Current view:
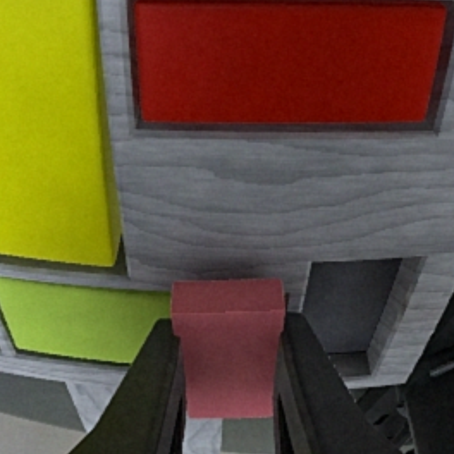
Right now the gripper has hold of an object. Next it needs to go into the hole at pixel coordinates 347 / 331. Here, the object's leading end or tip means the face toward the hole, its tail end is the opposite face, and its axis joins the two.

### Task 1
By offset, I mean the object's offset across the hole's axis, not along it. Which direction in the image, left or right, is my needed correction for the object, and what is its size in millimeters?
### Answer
Right, 24 mm
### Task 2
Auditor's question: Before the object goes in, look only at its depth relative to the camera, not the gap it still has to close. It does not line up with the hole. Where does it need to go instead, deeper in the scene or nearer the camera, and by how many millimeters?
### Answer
Deeper in the scene, 5 mm
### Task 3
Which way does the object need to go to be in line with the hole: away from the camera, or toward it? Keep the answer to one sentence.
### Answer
It needs to go away from the camera.
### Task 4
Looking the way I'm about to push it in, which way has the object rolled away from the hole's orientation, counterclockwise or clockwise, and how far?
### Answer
Counterclockwise, 3°.
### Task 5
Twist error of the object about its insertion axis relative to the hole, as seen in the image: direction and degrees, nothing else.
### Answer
counterclockwise 3°
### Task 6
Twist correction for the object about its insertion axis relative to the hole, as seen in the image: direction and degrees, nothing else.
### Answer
clockwise 3°
